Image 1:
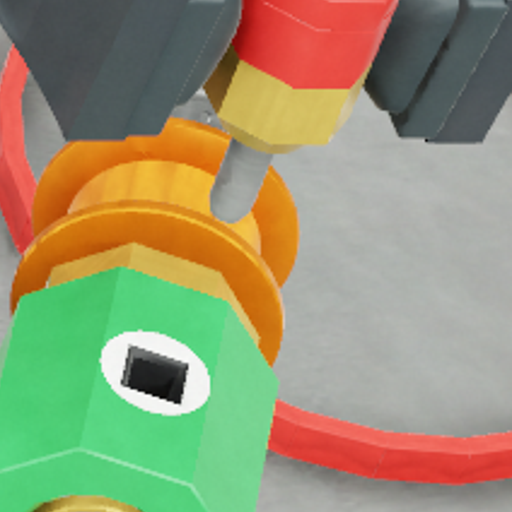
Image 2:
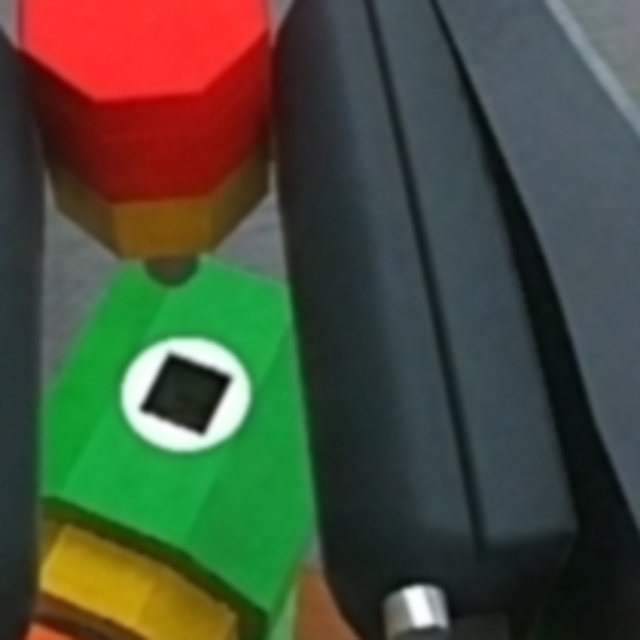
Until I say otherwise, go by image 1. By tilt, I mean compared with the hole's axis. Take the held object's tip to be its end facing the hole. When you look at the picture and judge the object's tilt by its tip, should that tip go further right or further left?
The tip should go further left.
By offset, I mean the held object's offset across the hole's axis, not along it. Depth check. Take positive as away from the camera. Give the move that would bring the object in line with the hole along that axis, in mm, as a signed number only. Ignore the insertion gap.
-1
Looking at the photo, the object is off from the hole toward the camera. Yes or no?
No
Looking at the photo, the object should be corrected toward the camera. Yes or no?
Yes
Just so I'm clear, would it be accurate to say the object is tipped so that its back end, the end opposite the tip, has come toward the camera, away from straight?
No
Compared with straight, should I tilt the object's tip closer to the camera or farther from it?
Farther from the camera.
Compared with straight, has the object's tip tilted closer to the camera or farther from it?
Closer to the camera.
